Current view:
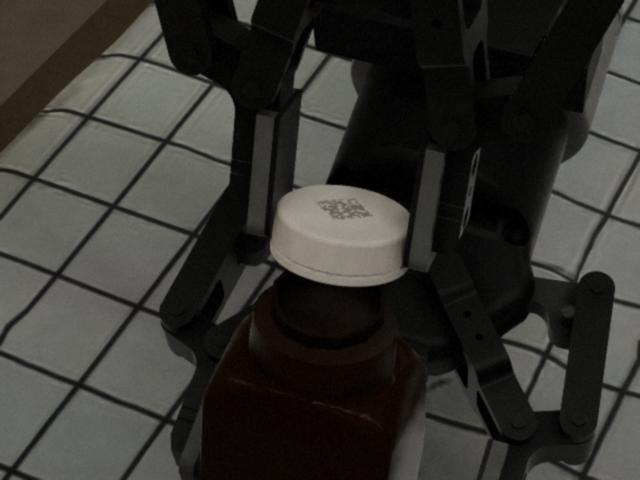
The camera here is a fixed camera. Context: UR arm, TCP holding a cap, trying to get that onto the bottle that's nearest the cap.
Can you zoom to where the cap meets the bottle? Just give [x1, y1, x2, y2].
[200, 160, 470, 430]
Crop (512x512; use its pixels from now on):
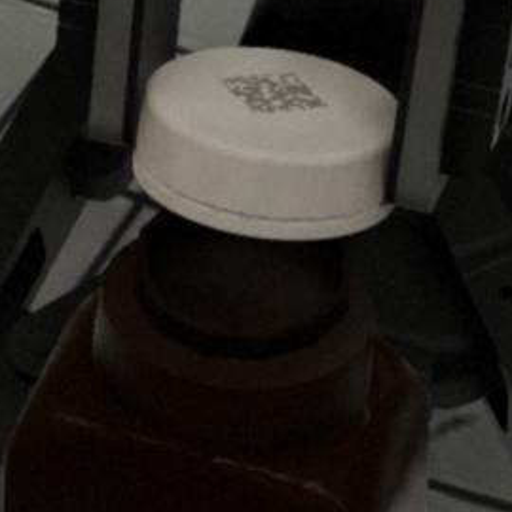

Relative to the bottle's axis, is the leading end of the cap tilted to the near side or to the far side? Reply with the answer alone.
near side

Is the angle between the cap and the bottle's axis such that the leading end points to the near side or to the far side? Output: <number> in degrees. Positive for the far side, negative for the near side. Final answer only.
-17

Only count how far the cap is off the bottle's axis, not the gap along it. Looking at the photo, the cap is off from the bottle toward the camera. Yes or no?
Yes

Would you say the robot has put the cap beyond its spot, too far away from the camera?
No
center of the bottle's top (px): (244, 258)
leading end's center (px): (264, 179)
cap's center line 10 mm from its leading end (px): (273, 117)
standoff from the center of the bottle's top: 18.3 mm
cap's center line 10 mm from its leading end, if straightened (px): (268, 128)
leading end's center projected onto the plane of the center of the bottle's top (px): (258, 268)
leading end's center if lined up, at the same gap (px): (250, 169)
